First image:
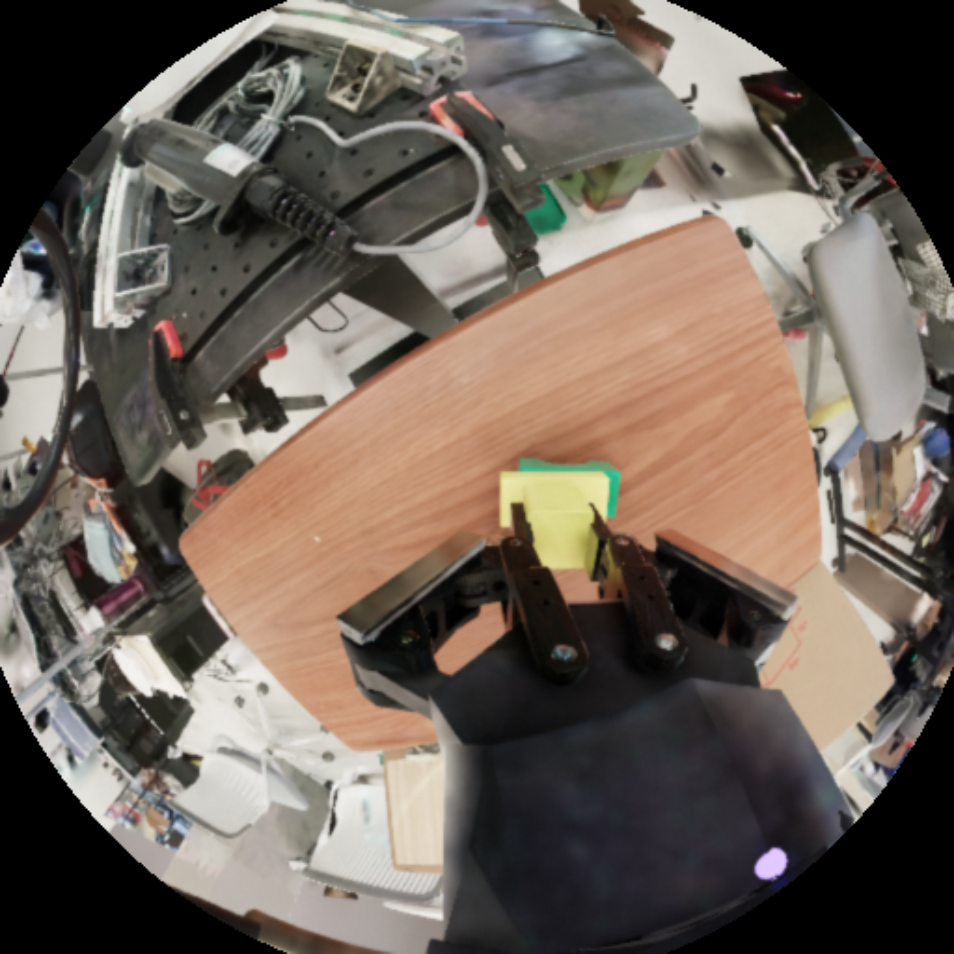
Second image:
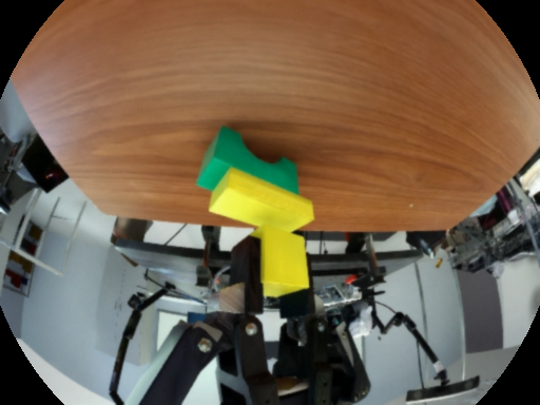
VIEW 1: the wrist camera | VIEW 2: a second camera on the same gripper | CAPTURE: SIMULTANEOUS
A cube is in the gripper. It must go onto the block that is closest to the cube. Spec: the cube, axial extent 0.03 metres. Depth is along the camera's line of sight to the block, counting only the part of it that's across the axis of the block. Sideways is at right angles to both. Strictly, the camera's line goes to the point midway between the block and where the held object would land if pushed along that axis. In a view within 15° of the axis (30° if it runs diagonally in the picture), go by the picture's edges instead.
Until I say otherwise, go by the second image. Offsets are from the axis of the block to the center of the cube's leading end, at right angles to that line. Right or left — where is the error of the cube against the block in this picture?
Right

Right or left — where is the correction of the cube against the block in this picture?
Left

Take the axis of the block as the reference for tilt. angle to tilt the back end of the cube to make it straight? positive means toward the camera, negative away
-4.7°

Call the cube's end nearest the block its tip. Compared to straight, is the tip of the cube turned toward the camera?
No

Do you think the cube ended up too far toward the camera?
No

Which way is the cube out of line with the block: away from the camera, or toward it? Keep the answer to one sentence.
It is out of line away from the camera.
